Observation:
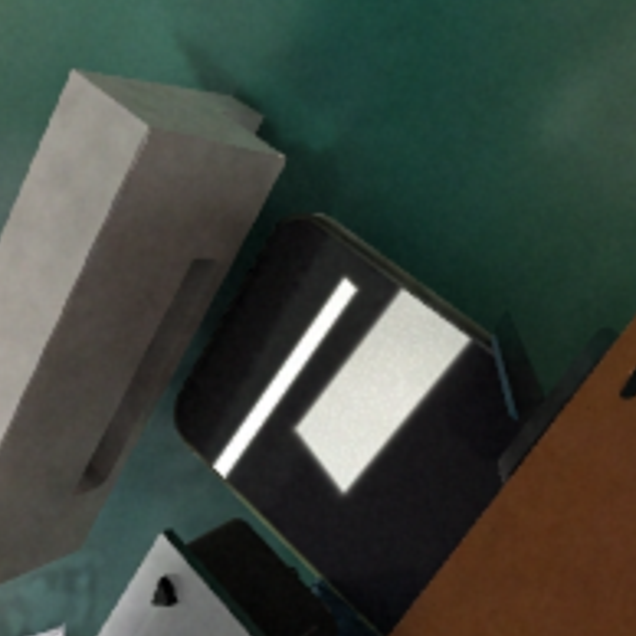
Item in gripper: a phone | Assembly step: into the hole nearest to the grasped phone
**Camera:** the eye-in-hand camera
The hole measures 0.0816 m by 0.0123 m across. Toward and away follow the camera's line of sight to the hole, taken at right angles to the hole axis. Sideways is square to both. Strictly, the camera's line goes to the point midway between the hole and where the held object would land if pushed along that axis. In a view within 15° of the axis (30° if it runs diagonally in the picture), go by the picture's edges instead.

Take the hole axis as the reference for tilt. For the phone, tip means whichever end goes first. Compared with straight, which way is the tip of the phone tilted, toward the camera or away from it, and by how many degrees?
Toward the camera, 4°

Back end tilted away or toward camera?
away

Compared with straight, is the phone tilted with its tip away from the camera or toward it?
It's tilted with its tip toward the camera.

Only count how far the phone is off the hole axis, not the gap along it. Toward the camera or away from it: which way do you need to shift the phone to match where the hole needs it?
Toward

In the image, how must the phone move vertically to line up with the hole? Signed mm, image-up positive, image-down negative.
-30.3 mm

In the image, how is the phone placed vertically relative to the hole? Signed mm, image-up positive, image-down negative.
+30.3 mm

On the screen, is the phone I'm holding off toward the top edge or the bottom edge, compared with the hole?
top
